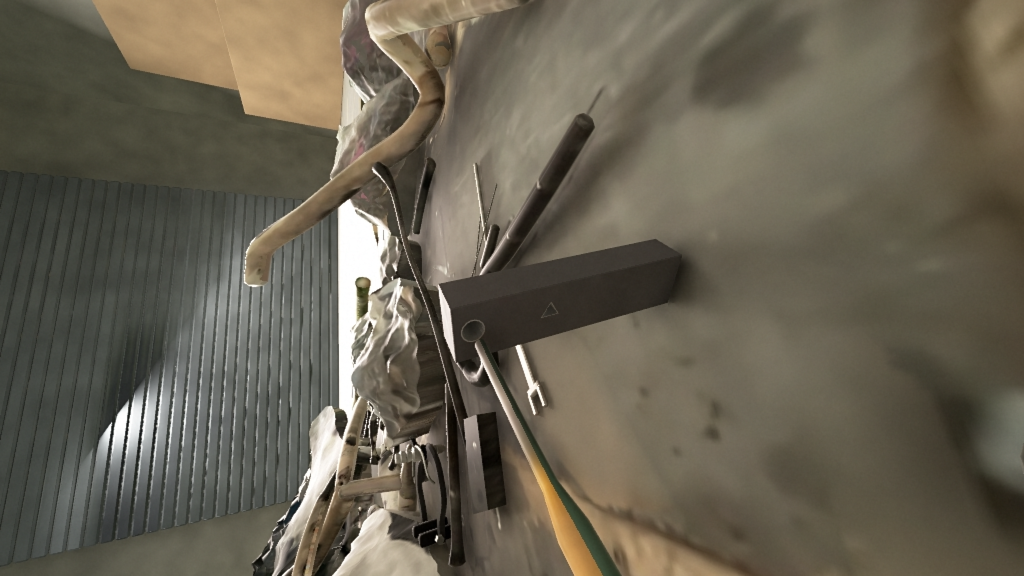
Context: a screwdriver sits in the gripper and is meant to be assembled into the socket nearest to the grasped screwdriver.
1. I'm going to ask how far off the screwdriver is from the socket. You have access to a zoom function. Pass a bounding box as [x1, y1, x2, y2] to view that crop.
[440, 290, 540, 390]
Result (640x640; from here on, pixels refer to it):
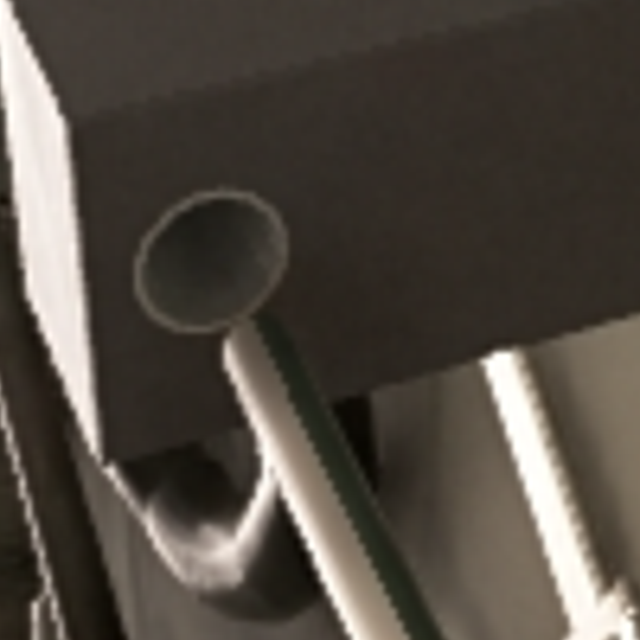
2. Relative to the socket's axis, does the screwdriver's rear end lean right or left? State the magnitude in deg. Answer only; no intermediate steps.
Right, 0.3°
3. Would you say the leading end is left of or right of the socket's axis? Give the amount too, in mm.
Right, 0.1 mm
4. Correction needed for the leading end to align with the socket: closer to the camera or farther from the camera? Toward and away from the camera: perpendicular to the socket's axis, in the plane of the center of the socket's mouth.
Closer
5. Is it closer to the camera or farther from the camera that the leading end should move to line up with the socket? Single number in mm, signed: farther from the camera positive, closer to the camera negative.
-4.4
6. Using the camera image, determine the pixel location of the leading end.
(254,341)
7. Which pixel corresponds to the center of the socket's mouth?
(211,262)
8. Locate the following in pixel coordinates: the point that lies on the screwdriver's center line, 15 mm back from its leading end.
(353,530)
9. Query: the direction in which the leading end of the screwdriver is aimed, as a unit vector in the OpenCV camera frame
[-0.40, -0.51, 0.76]
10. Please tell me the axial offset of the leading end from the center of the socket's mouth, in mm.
2.5 mm
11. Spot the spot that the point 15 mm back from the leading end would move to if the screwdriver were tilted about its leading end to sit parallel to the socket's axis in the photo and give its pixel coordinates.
(351,530)
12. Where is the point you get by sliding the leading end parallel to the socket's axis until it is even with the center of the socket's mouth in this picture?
(240,313)
